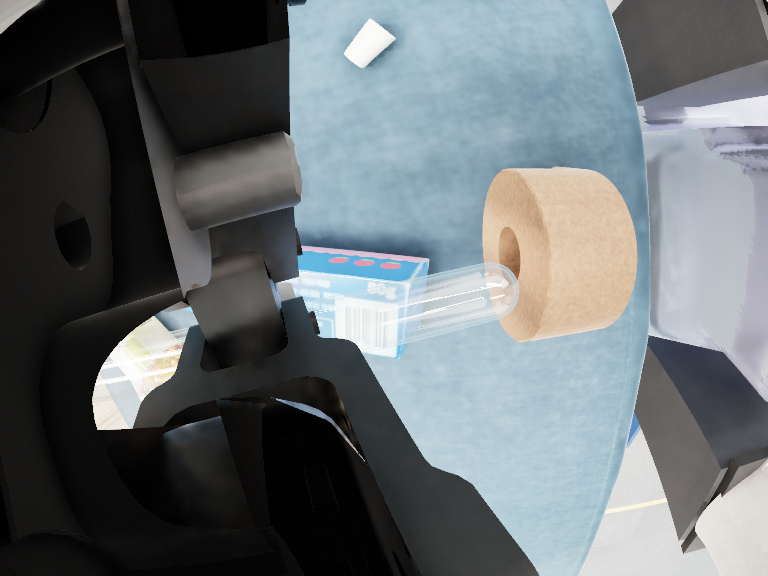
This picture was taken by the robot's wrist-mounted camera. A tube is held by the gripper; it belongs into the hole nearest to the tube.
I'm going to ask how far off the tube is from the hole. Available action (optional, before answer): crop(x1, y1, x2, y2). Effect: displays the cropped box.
crop(320, 90, 640, 410)
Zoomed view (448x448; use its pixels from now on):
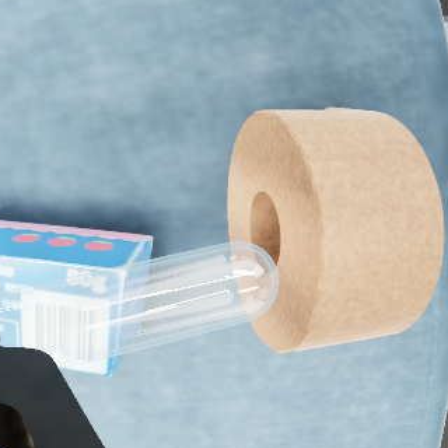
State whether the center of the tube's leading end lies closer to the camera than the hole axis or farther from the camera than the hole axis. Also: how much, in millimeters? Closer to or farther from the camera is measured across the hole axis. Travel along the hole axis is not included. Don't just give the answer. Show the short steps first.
Leading end at (273, 273), hole at (264, 232)
Gap along the axis ≈ 1.1 mm
Pushed straight in, it lands at (277, 272)
Its miss has a component of 8.8 px closer to the camera
Scale that way ≈ 1.43 px/mm
Offset = 8.8 / 1.43 = 6.2 mm
Answer: closer, 6.2 mm
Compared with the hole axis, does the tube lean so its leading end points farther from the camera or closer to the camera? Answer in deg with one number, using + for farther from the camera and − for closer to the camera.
7
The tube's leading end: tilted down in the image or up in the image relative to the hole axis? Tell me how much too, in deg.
up, 7 degrees
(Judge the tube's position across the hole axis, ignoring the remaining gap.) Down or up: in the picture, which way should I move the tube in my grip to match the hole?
up
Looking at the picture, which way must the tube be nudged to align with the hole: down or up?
Up
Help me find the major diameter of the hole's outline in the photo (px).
82 px
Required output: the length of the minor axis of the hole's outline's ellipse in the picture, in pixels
30 px
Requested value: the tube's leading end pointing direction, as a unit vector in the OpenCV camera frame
[0.97, -0.21, 0.13]
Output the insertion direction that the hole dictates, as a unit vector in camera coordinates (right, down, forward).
[0.99, -0.10, 0.02]
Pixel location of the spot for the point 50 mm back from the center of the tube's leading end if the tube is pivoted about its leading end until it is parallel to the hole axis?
(75, 293)
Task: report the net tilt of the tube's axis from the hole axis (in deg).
9 degrees
